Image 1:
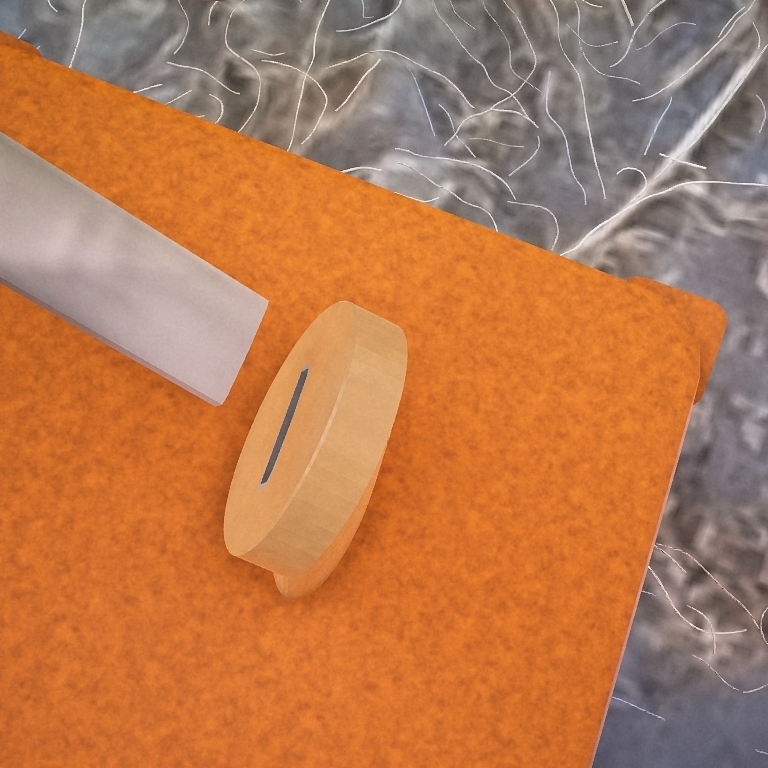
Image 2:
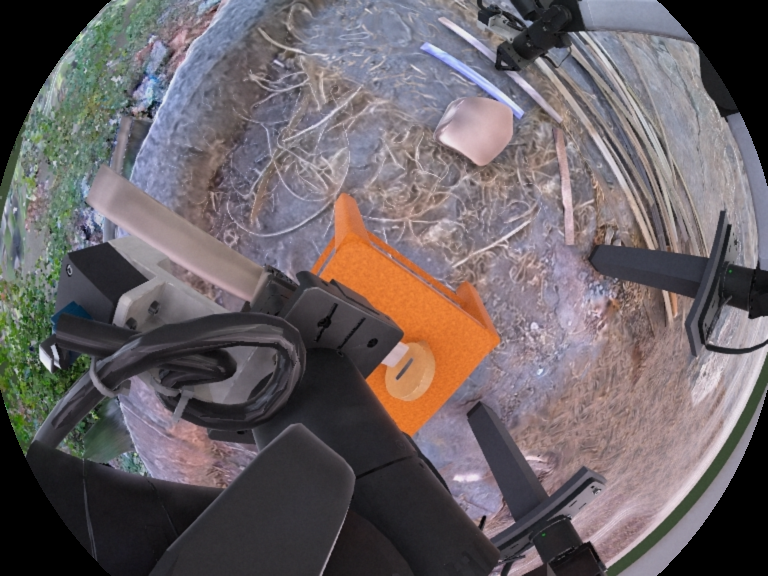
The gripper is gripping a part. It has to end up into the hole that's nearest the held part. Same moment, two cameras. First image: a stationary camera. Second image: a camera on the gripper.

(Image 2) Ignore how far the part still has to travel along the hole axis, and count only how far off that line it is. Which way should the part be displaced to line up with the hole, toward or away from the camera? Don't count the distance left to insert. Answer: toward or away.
away
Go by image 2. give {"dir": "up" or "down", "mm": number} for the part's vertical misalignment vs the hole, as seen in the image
{"dir": "up", "mm": 11}
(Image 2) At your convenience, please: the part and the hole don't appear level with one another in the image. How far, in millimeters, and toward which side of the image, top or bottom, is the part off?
Toward the top, 11 mm
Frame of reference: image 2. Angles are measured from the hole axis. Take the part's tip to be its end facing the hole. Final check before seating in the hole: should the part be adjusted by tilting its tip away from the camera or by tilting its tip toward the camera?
It should be adjusted by tilting its tip 9° toward the camera.
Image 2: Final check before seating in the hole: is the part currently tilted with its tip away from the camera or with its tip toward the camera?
It is tilted with its tip 9° away from the camera.
